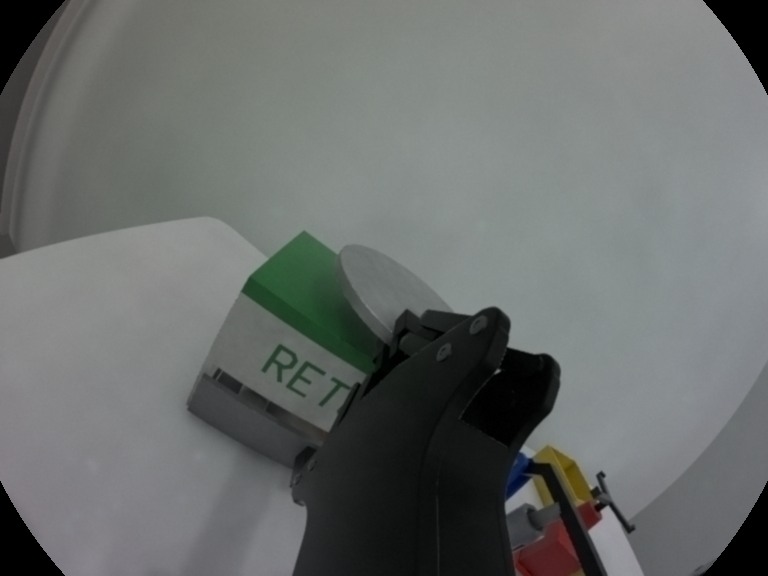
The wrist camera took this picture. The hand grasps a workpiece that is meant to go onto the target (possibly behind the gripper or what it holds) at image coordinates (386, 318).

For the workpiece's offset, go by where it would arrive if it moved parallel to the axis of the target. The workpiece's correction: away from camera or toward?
Away from the camera.

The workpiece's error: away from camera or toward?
Toward the camera.

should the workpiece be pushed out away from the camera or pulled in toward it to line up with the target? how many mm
pushed out away from the camera, 32.6 mm

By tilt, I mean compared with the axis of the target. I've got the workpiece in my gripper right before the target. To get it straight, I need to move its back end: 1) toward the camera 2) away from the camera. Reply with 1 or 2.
2
